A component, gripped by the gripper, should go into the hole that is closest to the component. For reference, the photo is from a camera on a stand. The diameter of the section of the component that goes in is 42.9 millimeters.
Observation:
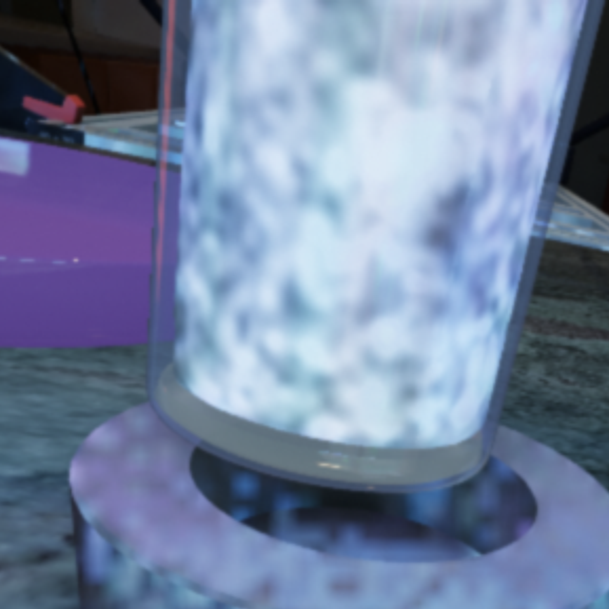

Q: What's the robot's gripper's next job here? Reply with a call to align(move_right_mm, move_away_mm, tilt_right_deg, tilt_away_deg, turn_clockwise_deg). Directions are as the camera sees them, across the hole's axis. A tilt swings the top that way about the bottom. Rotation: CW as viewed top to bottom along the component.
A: align(6.5, -1.7, -3, -4, 0)
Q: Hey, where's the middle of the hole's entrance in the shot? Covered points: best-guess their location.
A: x=370, y=475
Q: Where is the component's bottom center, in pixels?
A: x=324, y=434
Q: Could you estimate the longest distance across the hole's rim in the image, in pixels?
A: 350
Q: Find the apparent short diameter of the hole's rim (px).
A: 142
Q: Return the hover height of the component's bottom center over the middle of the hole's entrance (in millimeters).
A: 4
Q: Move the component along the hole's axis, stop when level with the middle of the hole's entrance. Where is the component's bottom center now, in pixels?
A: x=321, y=463
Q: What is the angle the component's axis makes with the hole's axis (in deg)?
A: 5
